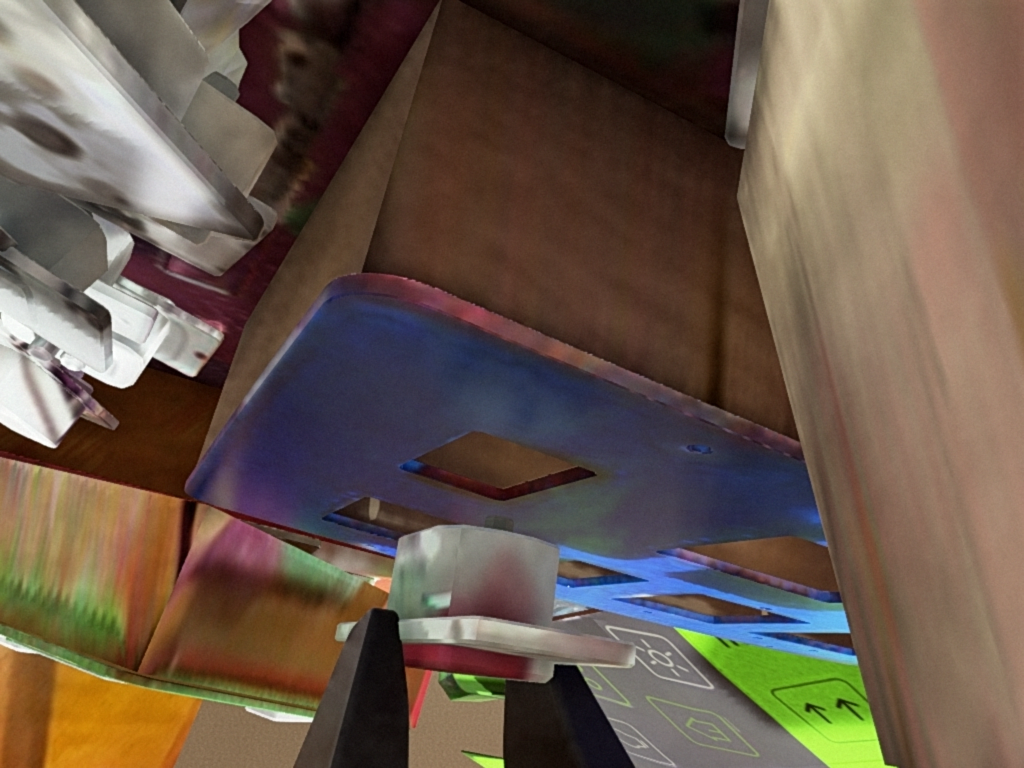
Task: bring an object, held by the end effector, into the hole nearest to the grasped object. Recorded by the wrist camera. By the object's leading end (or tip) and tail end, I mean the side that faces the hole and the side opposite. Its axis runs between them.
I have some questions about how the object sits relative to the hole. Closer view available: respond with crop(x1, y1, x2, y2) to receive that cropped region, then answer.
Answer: crop(380, 360, 740, 720)
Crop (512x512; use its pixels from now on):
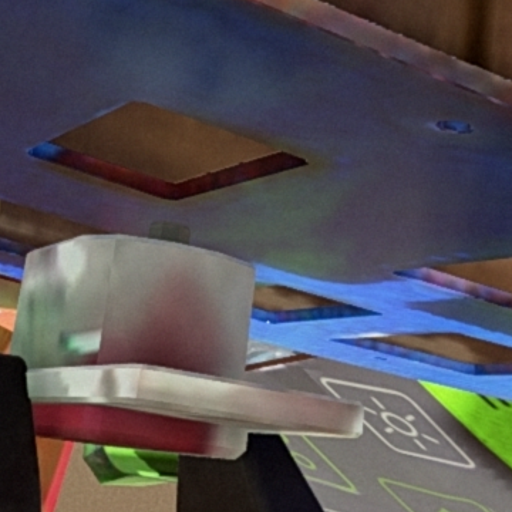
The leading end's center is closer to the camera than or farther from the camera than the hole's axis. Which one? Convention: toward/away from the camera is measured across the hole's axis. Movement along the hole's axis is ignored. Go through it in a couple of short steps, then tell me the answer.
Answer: Leading end at (141, 233), hole at (156, 155)
Gap along the axis ≈ 8.3 mm
Pushed straight in, it lands at (157, 160)
Its miss has a component of 3.9 px farther from the camera
Scale that way ≈ 2.3 px/mm
Offset = 3.9 / 2.3 = 1.7 mm
=> Farther
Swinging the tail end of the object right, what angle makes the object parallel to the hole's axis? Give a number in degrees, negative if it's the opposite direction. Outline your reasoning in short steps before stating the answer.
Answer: Leading end at (141, 233)
20 mm back along its center line: (115, 426)
If it were straight, that would be at (100, 423)
The difference has a component of 15.0 px right
At about 9.78 px/mm, that's 15.0 / 9.78 = 1.5 mm
Its tail end leans asin(1.5 / 20) = 4° that way, so its leading end points left
=> -4
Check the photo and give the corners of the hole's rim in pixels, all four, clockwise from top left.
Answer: (23, 151), (135, 99), (313, 160), (171, 198)
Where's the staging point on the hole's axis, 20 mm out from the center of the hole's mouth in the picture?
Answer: (116, 339)
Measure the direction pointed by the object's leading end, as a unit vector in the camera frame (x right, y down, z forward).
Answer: [0.12, -0.93, 0.36]
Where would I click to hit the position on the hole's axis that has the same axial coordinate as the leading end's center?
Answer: (140, 229)
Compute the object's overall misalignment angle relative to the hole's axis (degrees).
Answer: 4°
